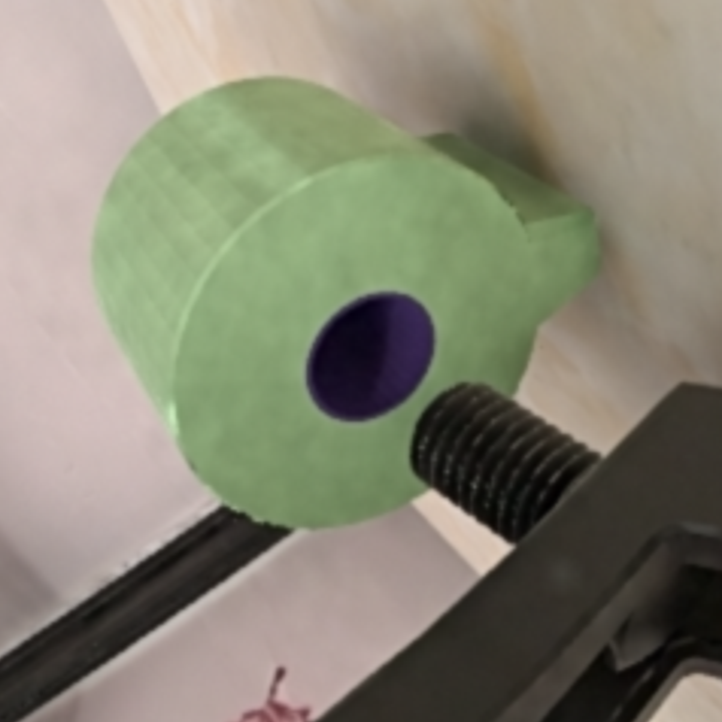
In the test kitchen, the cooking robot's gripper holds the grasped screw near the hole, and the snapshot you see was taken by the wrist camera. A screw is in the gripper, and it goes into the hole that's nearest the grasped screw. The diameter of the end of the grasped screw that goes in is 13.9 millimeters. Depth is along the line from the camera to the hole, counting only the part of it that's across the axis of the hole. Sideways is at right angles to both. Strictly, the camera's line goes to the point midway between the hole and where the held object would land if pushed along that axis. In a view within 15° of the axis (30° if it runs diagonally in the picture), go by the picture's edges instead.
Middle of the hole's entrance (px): (372, 358)
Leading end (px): (444, 428)
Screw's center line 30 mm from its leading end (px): (652, 563)
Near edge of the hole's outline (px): (334, 321)
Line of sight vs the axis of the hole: 41 deg
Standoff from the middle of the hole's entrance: 12.3 mm
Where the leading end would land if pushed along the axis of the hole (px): (392, 379)

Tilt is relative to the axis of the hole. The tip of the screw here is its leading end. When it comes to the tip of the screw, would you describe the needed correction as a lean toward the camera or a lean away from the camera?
Away

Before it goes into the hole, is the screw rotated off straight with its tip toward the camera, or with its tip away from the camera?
It's rotated with its tip toward the camera.

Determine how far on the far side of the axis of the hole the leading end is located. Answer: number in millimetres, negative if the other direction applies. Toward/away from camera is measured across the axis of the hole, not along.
4.8
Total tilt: 13 deg
